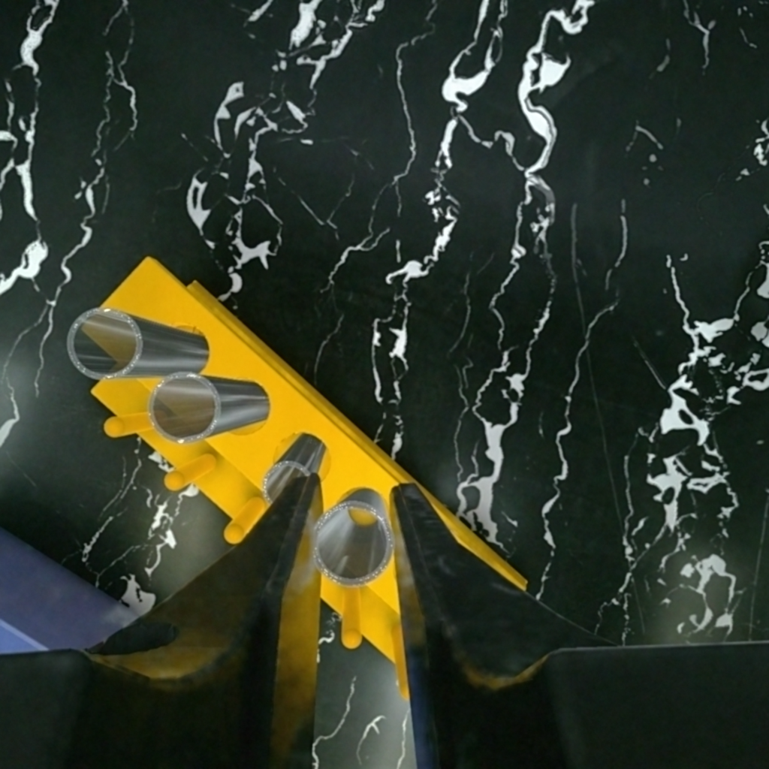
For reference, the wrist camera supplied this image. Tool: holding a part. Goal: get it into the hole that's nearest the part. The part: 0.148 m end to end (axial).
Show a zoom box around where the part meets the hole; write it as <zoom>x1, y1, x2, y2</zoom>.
<zoom>320, 460, 430, 570</zoom>
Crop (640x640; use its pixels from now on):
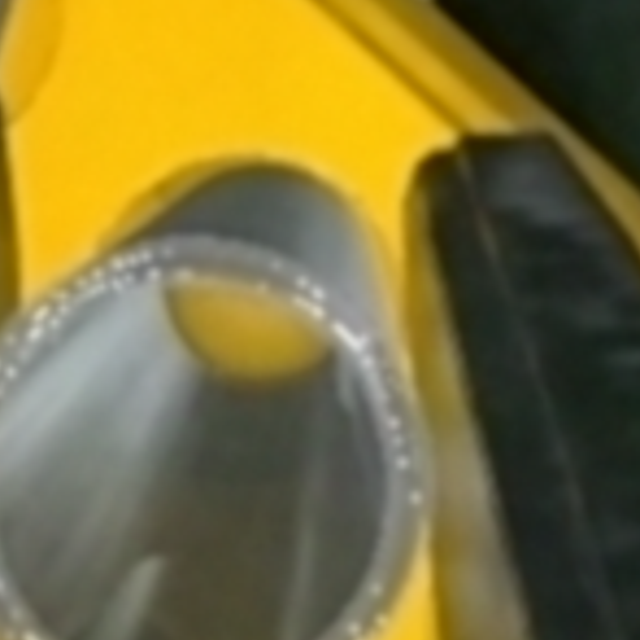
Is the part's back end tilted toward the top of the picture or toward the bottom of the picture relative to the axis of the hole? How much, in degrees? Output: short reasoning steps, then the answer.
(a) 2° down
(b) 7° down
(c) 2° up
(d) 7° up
Leading end at (263, 272)
50 mm back along its center line: (249, 314)
If it were straight, that would be at (283, 432)
The difference has a component of 117.2 px toward the top of the picture
At about 18.1 px/mm, that's 117.2 / 18.1 = 6.5 mm
Its back end leans asin(6.5 / 50) = 7° that way, so its leading end points toward the bottom of the picture
Answer: d
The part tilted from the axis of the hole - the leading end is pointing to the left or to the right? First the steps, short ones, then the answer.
Leading end at (263, 272)
50 mm back along its center line: (249, 314)
If it were straight, that would be at (283, 432)
The difference has a component of 33.7 px to the left
At about 17.99 px/mm, that's 33.7 / 17.99 = 1.9 mm
Its back end leans asin(1.9 / 50) = 2° that way, so its leading end points to the right
Answer: Right
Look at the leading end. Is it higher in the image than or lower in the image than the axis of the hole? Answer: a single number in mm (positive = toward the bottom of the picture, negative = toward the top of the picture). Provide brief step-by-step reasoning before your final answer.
Leading end at (263, 272), hole at (244, 317)
Gap along the axis ≈ 1.9 mm
Pushed straight in, it lands at (263, 267)
Its miss has a component of 49.4 px toward the top of the picture
Scale that way ≈ 14.74 px/mm
Offset = 49.4 / 14.74 = 3.4 mm
Answer: -3.4
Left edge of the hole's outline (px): (81, 319)
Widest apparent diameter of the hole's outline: 327 px
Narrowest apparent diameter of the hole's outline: 318 px
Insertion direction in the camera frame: [-0.05, 0.00, 1.00]
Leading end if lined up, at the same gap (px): (244, 322)
